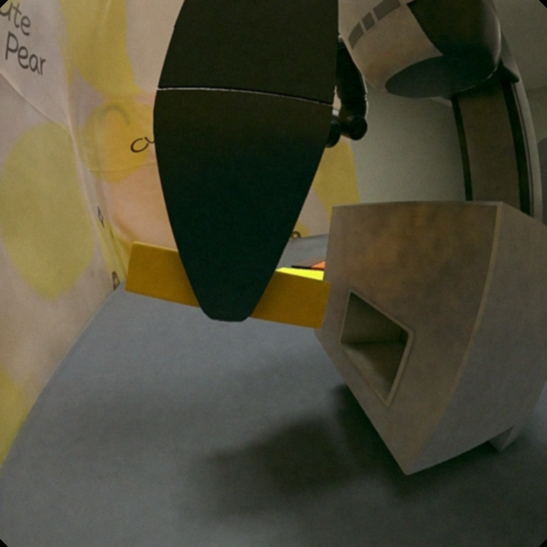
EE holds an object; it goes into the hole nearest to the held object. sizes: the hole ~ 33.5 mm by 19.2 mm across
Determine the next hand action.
Swing the object's tail end 7° toward the bottom of the picture, pivoting on its leading end. Roll it 11° clockwise, as seen from its tail end. Shift the object 11.9 mm toward the bottom of the picture and 18.5 mm to the near side. Then push it straight in.
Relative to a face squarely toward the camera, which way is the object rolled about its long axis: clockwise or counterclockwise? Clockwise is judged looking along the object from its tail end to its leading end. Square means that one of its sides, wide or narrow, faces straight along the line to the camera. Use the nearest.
clockwise
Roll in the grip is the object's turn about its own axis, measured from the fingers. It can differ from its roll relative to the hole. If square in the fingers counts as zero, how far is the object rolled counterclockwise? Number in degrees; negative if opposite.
+14
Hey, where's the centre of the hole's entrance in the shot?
(367, 339)
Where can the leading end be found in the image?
(312, 299)
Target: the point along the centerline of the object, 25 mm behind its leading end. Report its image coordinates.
(238, 285)
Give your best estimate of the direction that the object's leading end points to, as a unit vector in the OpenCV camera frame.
[0.97, 0.20, 0.16]
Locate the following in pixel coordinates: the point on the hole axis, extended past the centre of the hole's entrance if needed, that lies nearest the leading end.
(331, 340)
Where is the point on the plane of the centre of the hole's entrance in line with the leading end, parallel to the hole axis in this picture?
(342, 301)
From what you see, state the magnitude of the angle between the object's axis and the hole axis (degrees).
7
